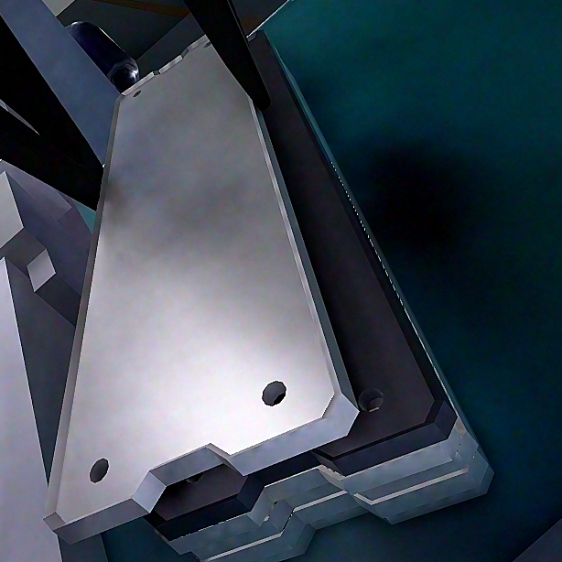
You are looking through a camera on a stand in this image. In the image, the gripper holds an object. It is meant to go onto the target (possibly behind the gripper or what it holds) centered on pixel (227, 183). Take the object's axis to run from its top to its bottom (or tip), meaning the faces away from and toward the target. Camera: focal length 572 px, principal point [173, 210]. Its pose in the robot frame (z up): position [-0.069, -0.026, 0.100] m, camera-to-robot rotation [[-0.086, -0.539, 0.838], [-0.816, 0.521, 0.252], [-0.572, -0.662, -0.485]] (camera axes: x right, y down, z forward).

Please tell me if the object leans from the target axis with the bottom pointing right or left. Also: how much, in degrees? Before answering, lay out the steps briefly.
Bottom at [181, 184]
10 mm back along its center line: [158, 156]
If it were straight, that would be at [158, 156]
The difference has a component of 0.3 px left
At about 3.96 px/mm, that's 0.3 / 3.96 = 0.1 mm
Its top leans asin(0.1 / 10) = 1° that way, so its bottom points right
Answer: right, 1°

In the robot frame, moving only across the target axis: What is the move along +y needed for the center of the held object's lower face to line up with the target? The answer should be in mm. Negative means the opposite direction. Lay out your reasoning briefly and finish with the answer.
Move right ≈ 9.6 mm, along [0.21, -0.98, 0.00]
Move to the far side ≈ -0.2 mm, along [0.98, 0.21, 0.00]
y: 9.6 × -0.98 + -0.2 × 0.21 = -9.4 mm
Answer: -9.4

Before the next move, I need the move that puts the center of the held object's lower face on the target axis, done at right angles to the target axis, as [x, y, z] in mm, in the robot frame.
[1.9, -9.4, 0.0]

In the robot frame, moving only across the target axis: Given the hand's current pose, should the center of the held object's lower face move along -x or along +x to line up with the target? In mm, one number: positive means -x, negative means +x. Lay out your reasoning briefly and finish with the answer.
Move right ≈ 9.6 mm, along [0.21, -0.98, 0.00]
Move to the far side ≈ -0.2 mm, along [0.98, 0.21, 0.00]
x: 9.6 × 0.21 + -0.2 × 0.98 = 1.8 mm
Answer: -1.8

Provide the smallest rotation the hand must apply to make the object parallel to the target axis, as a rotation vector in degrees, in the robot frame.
[1, -1, 0]

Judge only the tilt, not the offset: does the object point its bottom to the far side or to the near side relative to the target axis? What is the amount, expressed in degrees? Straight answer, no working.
near side, 1°

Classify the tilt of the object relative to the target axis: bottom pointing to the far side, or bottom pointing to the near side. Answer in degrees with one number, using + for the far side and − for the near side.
-1

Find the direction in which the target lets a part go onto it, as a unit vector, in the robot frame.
[0.00, 0.00, -1.00]
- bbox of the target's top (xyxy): [143, 28, 459, 539]
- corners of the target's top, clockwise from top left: [150, 104], [264, 28], [459, 421], [143, 539]
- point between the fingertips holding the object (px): [183, 154]
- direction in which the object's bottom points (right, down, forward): [0.58, 0.67, 0.47]
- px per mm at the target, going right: 3.8
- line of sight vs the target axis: 60°
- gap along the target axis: 8.6 mm
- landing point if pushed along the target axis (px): [199, 205]
